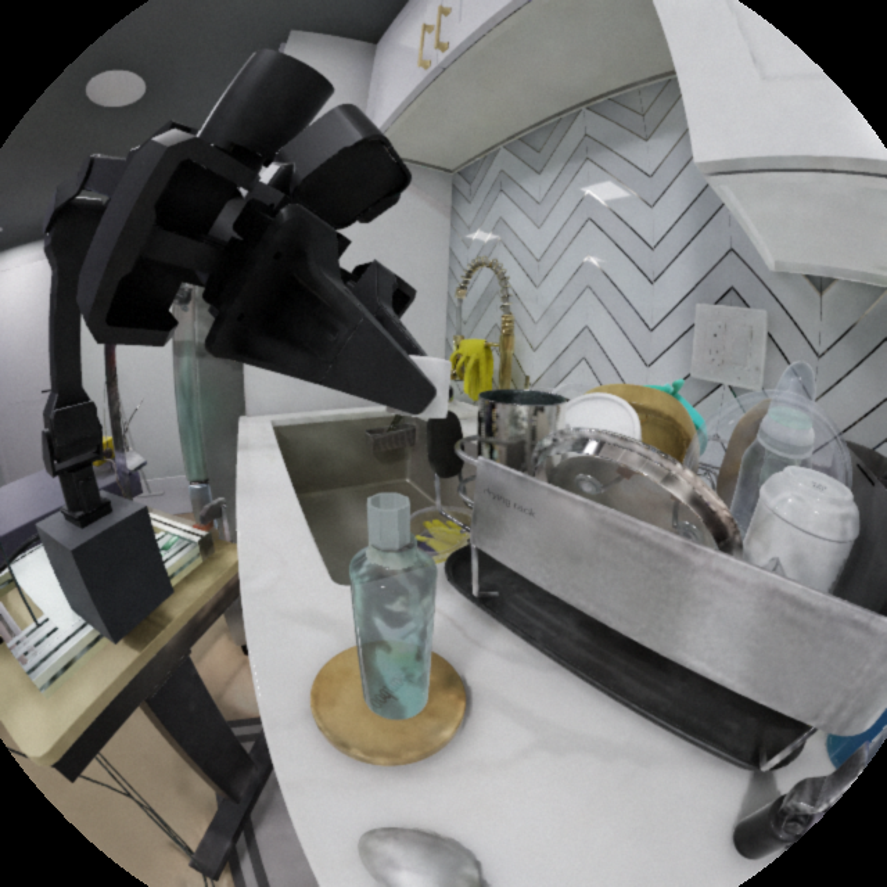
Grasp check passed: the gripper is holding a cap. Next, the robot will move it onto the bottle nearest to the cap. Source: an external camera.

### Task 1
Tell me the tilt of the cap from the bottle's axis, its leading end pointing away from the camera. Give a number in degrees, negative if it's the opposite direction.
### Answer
-8

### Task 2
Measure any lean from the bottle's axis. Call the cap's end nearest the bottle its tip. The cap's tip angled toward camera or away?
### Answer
toward

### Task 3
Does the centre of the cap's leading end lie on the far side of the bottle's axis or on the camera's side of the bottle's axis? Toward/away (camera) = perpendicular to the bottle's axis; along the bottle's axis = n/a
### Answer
Far side

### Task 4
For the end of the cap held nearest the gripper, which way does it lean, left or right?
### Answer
right

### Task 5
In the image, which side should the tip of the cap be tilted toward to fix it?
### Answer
Right
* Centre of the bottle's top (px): [388, 501]
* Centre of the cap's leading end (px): [416, 414]
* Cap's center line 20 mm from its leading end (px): [421, 361]
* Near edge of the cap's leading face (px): [417, 417]
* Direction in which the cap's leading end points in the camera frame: [-0.11, 0.98, 0.14]
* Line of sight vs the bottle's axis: 65 degrees
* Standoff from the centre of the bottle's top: 34.4 mm
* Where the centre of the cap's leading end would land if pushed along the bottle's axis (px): [414, 498]
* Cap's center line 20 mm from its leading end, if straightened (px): [417, 361]
